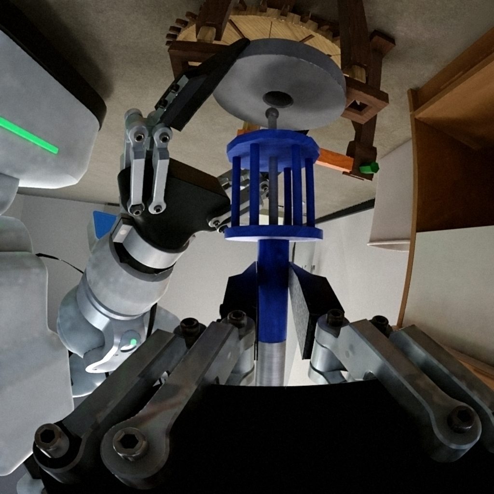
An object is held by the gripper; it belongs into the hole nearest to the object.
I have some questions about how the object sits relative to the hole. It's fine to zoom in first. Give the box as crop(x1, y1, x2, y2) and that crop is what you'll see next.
crop(240, 70, 340, 170)
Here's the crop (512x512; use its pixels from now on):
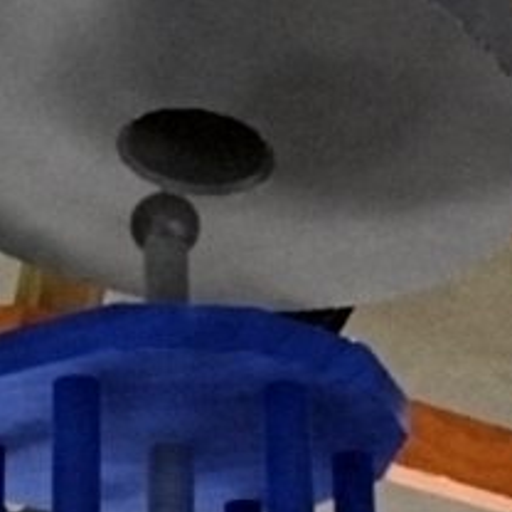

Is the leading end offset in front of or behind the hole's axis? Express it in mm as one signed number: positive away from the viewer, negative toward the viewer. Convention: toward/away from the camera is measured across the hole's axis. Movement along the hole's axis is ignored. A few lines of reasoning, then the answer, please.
Leading end at (164, 196), hole at (195, 153)
Gap along the axis ≈ 8.1 mm
Pushed straight in, it lands at (172, 141)
Its miss has a component of 8.7 px toward the viewer
Scale that way ≈ 4.68 px/mm
Offset = 8.7 / 4.68 = 1.9 mm
Final answer: -1.9

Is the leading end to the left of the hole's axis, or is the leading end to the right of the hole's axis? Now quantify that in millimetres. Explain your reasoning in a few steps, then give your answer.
Leading end at (164, 196), hole at (195, 153)
Gap along the axis ≈ 8.1 mm
Pushed straight in, it lands at (172, 141)
Its miss has a component of 24.3 px to the left
Scale that way ≈ 8.66 px/mm
Offset = 24.3 / 8.66 = 2.8 mm
Final answer: left, 2.8 mm

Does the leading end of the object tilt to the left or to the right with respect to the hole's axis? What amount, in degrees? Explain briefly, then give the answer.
Leading end at (164, 196)
30 mm back along its center line: (169, 433)
If it were straight, that would be at (128, 430)
The difference has a component of 41.6 px to the right
At about 9.49 px/mm, that's 41.6 / 9.49 = 4.4 mm
Its back end leans asin(4.4 / 30) = 8° that way, so its leading end points to the left
Final answer: left, 8°

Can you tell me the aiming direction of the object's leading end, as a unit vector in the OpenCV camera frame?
[0.01, -1.00, 0.02]
